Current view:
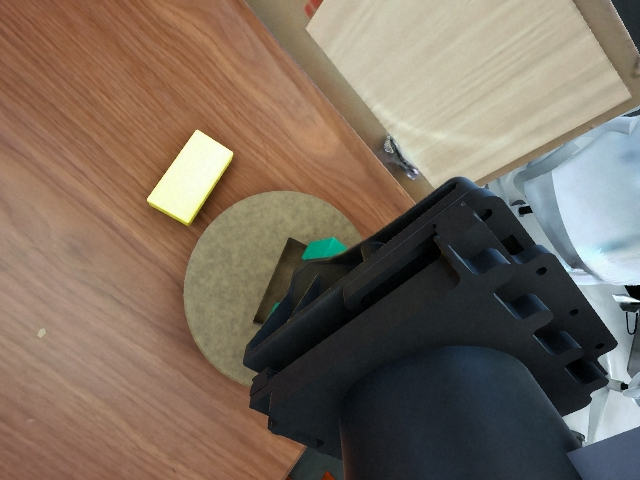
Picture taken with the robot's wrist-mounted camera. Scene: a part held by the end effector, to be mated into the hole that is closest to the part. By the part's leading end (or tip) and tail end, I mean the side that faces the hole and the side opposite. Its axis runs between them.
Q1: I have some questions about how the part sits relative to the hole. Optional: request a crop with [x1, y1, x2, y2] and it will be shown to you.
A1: [190, 160, 400, 370]
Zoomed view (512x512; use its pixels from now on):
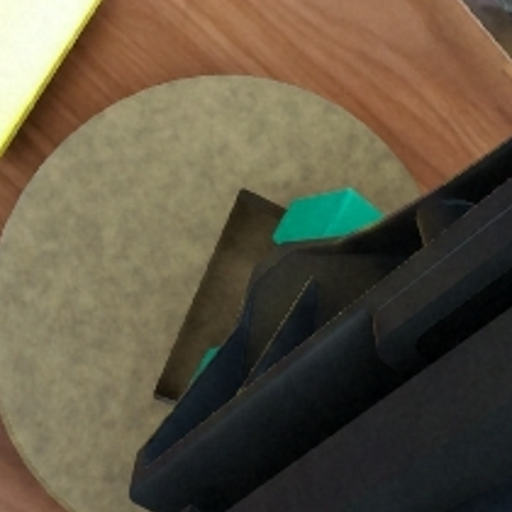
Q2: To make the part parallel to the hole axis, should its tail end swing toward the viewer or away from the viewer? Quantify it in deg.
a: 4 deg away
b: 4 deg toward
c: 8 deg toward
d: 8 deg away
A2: c
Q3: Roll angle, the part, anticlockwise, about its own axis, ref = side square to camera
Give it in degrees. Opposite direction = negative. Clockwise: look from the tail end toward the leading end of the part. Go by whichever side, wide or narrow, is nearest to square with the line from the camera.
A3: -25
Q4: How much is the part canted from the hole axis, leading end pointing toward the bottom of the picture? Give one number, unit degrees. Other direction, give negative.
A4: 2
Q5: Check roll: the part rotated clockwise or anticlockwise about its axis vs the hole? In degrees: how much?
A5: clockwise, 9 deg
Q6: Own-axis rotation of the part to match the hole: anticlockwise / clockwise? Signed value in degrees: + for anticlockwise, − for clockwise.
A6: 9
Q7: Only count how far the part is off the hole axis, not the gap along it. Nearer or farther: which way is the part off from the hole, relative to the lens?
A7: Farther
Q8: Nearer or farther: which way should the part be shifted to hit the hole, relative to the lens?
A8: Nearer
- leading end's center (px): (281, 319)
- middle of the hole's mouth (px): (248, 309)
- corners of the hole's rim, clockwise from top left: (241, 187), (333, 231), (255, 435), (151, 397)
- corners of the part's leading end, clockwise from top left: (292, 198), (365, 254), (269, 446), (181, 395)
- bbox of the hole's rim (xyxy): [151, 187, 333, 435]
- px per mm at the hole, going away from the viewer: 3.4
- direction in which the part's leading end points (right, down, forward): [-0.52, 0.10, 0.85]
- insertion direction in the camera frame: [-0.39, 0.10, 0.92]
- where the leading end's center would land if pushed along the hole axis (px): (268, 317)
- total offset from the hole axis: 6.4 mm
